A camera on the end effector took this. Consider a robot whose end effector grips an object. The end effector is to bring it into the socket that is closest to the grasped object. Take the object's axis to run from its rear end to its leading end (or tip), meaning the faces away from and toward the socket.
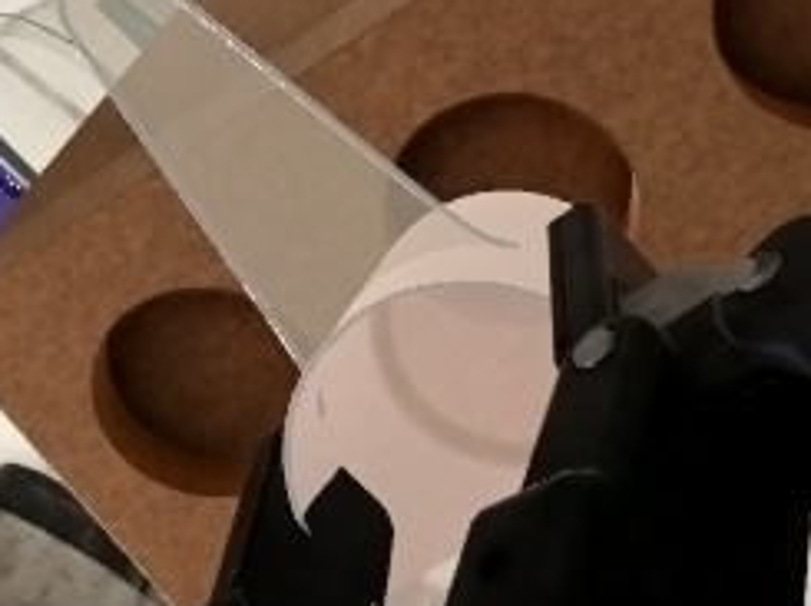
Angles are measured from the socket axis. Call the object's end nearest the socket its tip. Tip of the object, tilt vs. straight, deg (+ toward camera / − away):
-8°

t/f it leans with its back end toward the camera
true

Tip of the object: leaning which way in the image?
Right

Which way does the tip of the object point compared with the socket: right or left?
Right

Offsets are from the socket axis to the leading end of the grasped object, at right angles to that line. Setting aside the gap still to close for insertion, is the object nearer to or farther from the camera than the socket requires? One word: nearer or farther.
nearer

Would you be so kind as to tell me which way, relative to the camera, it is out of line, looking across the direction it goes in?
Toward the camera
